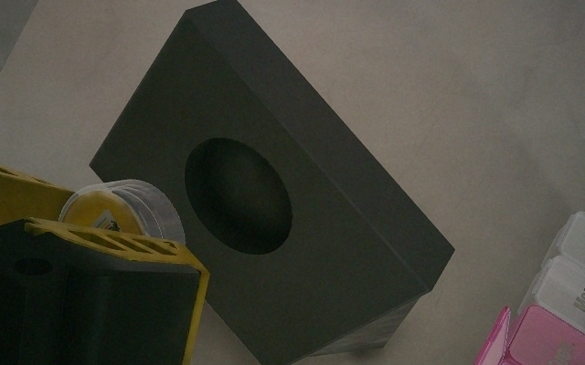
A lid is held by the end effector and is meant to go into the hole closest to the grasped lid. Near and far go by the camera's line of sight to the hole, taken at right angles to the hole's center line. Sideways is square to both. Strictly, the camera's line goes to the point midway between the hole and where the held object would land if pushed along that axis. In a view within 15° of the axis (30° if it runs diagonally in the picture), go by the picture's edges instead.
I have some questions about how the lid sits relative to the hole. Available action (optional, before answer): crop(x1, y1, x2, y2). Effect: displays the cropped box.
crop(10, 15, 360, 365)
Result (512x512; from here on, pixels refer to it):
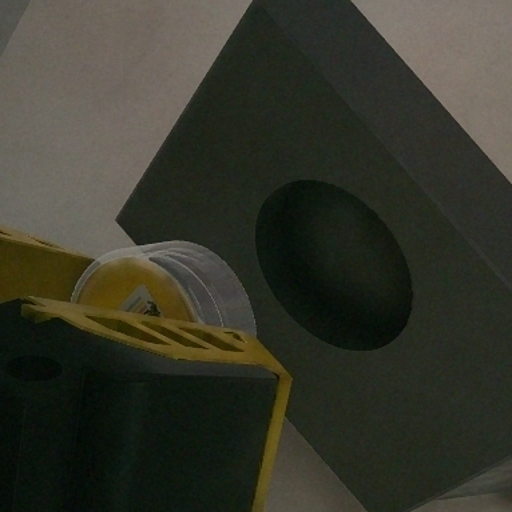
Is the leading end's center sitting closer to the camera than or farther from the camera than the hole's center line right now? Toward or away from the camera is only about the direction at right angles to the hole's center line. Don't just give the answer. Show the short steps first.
Leading end at [184, 329], hole at [330, 268]
Gap along the axis ≈ 16.0 mm
Pushed straight in, it lands at [233, 294]
Its miss has a component of 92.5 px farther from the camera
Scale that way ≈ 2.97 px/mm
Offset = 92.5 / 2.97 = 31.1 mm
Answer: Farther
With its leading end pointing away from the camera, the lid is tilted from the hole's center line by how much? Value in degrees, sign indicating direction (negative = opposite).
16
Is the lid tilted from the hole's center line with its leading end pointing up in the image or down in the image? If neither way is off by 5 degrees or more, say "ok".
Down
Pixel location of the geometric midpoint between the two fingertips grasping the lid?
[170, 322]
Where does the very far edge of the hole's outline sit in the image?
[280, 303]
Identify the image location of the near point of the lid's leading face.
[246, 290]
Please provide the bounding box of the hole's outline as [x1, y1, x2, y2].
[255, 180, 412, 351]
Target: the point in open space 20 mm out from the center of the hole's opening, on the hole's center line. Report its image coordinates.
[268, 315]
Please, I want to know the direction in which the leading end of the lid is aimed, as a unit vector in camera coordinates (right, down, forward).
[0.45, -0.10, 0.89]
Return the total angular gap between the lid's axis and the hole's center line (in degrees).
21 degrees
